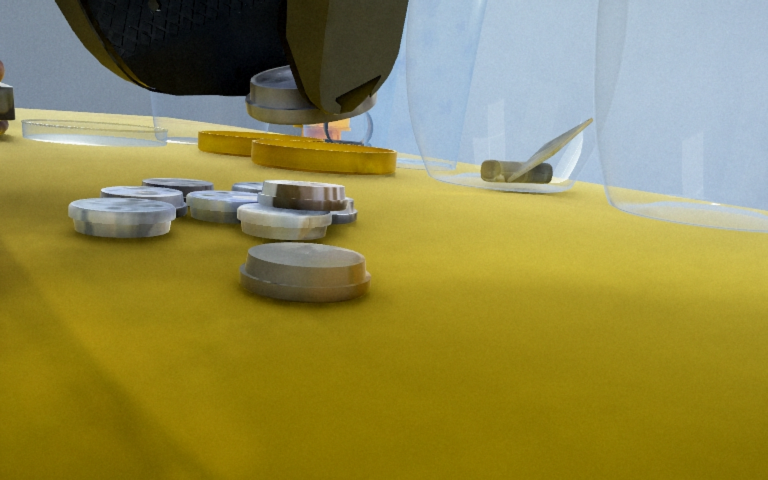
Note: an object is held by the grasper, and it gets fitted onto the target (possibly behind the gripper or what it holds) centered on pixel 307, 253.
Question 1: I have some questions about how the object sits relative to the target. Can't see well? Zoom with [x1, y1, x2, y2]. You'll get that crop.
[170, 30, 430, 290]
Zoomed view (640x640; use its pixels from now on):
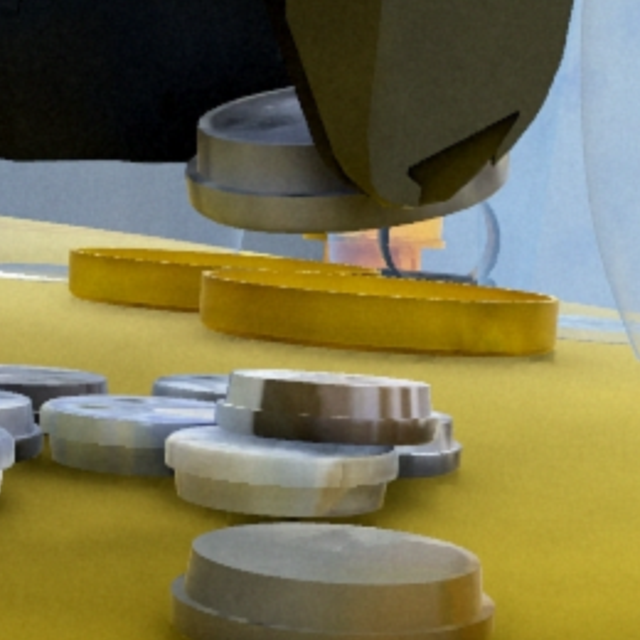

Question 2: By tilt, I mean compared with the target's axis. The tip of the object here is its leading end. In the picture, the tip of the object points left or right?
right

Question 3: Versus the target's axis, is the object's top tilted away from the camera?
no

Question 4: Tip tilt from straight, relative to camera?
15° away from the camera.

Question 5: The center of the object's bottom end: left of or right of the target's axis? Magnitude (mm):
left, 1 mm

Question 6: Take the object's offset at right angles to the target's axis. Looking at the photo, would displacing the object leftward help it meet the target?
No

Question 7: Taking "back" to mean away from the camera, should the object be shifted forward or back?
forward

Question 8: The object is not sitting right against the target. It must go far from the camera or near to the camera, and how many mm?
Near to the camera, by 7 mm.
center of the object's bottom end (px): (351, 190)
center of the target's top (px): (337, 550)
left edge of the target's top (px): (189, 541)
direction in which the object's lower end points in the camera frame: [0.06, 0.90, 0.42]
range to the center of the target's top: 14.5 cm
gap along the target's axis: 28 mm
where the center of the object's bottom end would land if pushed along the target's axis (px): (330, 533)
